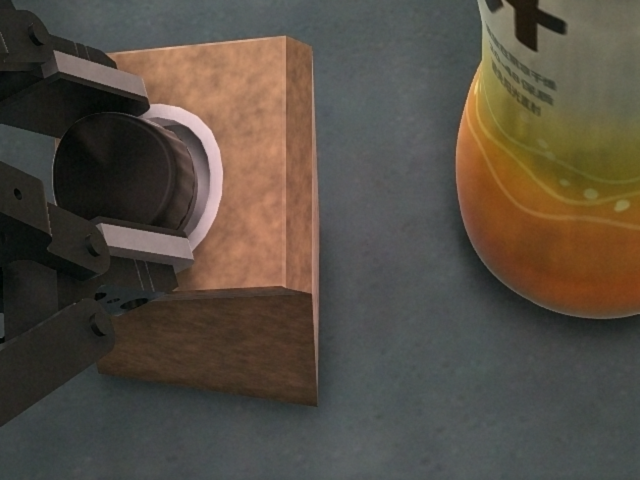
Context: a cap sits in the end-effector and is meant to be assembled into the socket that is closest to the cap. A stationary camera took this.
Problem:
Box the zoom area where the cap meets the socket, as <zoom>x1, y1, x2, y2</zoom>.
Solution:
<zoom>0, 40, 310, 350</zoom>
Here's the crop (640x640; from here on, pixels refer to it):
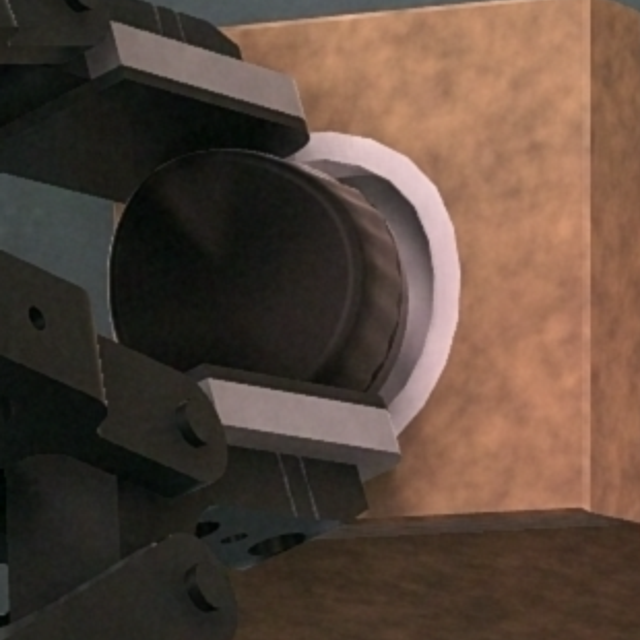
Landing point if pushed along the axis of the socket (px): (303, 318)
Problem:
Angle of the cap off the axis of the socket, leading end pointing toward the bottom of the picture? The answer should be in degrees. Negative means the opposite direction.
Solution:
6
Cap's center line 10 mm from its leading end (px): (246, 292)
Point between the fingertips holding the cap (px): (249, 299)
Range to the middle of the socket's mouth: 56.3 cm
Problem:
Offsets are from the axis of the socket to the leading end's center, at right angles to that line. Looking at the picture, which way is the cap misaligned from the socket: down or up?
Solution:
Down
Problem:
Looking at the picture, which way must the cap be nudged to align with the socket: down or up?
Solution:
Up
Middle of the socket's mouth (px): (303, 301)
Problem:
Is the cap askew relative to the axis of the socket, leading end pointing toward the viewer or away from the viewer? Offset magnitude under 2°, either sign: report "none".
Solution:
Away
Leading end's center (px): (276, 311)
